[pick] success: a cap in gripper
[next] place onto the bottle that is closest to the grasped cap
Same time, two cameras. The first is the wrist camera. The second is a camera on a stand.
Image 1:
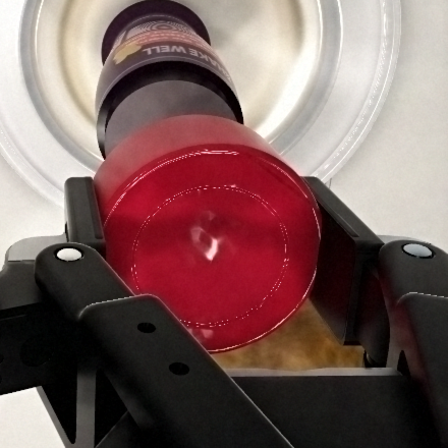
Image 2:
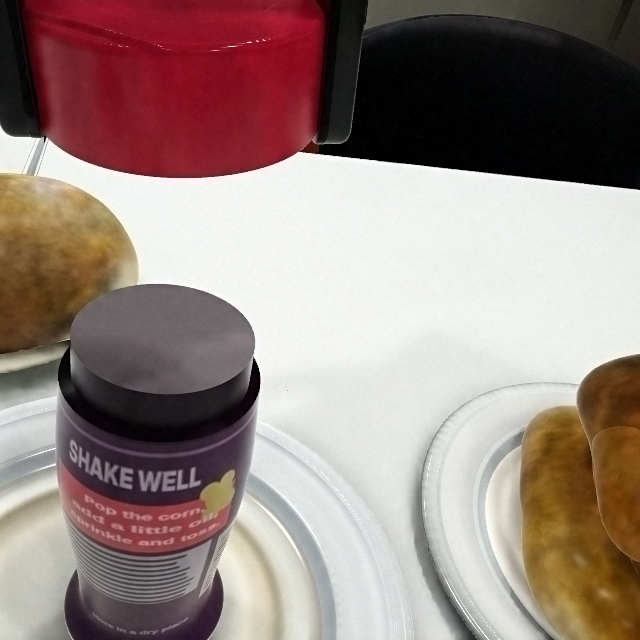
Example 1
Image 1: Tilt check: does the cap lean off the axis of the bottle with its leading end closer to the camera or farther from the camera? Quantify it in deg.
1° farther
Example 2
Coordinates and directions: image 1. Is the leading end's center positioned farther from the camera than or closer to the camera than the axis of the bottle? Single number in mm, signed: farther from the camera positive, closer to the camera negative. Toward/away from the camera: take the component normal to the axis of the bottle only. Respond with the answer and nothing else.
-5.5
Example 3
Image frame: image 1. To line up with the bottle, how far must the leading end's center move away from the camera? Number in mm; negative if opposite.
5.5
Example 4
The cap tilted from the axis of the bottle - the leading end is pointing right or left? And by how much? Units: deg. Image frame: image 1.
7° left
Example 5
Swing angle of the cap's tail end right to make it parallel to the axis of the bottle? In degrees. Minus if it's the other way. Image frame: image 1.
-7
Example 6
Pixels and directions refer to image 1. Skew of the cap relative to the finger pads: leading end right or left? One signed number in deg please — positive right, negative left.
-1
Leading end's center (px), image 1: (189, 213)
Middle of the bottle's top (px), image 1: (172, 144)
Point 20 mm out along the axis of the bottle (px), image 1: (177, 172)
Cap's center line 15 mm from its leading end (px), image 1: (203, 244)
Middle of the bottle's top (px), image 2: (165, 333)
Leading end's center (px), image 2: (183, 114)
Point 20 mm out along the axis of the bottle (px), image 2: (170, 259)
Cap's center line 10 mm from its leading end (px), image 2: (181, 59)
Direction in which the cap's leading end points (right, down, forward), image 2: [-0.08, 0.77, 0.63]
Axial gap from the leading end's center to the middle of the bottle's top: 54.5 mm
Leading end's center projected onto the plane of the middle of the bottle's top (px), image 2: (166, 348)
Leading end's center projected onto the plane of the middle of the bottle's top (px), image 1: (172, 127)
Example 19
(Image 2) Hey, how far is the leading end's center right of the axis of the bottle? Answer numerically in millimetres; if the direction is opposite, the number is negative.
0.5
